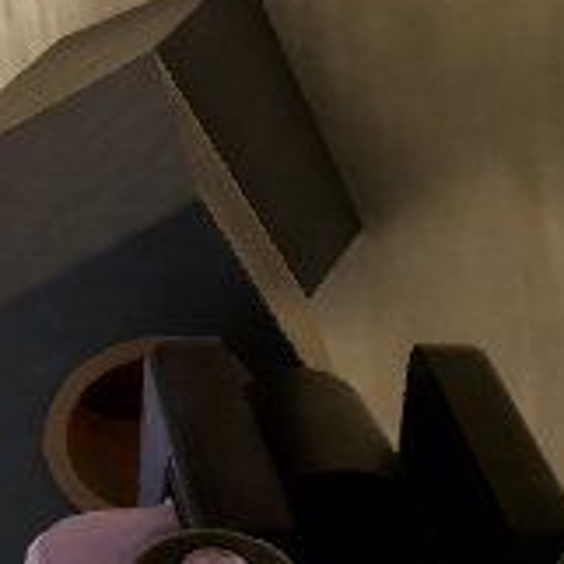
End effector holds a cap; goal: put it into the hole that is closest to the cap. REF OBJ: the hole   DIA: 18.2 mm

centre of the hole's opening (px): (158, 435)
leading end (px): (294, 441)
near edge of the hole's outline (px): (136, 358)
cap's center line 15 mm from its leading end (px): (321, 523)
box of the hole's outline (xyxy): [65, 354, 250, 512]
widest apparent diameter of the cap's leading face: 167 px
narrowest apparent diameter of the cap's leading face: 148 px
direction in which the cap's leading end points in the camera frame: [-0.04, -0.28, 0.96]
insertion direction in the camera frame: [-0.07, -0.38, 0.92]
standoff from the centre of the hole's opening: 7.8 mm
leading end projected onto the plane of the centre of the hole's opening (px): (279, 396)
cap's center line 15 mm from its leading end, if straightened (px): (325, 539)
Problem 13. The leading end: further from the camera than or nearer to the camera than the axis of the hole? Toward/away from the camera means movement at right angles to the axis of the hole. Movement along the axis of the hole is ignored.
nearer
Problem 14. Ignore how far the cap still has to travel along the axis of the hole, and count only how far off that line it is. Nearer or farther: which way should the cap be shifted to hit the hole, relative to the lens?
Farther
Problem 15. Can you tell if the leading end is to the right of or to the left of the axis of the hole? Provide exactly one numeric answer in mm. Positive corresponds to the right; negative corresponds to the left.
12.5
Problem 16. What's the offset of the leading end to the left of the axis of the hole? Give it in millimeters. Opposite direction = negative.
-12.5
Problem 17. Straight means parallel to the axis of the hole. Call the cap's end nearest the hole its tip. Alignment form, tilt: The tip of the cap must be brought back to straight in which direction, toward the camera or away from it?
The tip must be brought back 7° toward the camera.
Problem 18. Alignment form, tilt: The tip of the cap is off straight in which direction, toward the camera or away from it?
The tip is off straight by 7° away from the camera.
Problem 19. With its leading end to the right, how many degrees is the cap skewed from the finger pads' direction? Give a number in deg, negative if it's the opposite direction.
0
